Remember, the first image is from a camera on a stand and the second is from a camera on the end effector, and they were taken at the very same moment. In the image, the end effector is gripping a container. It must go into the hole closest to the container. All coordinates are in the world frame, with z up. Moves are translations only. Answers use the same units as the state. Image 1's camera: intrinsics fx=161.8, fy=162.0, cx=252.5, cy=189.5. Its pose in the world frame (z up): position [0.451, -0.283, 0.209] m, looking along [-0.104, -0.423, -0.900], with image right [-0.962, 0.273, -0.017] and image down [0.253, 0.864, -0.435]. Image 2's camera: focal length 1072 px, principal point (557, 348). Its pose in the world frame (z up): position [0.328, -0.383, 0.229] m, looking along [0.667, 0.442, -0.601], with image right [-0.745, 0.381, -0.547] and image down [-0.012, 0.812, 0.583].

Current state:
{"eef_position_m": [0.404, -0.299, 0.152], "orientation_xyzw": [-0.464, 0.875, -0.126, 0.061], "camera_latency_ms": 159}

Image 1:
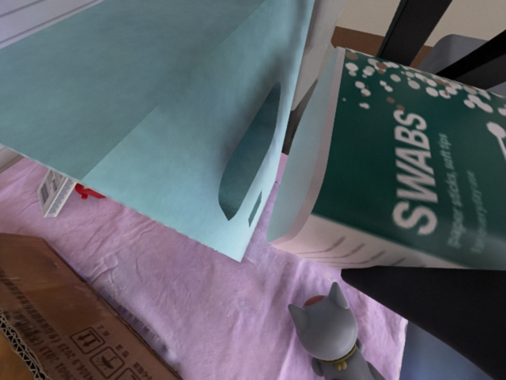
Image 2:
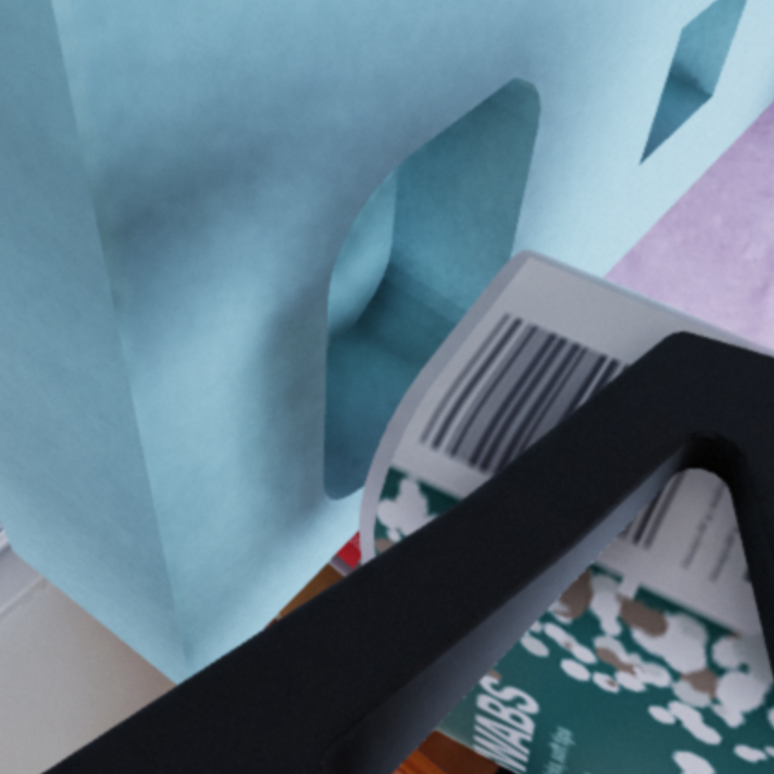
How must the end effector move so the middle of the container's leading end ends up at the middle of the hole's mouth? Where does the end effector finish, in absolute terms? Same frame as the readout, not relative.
[0.415, -0.315, 0.135]
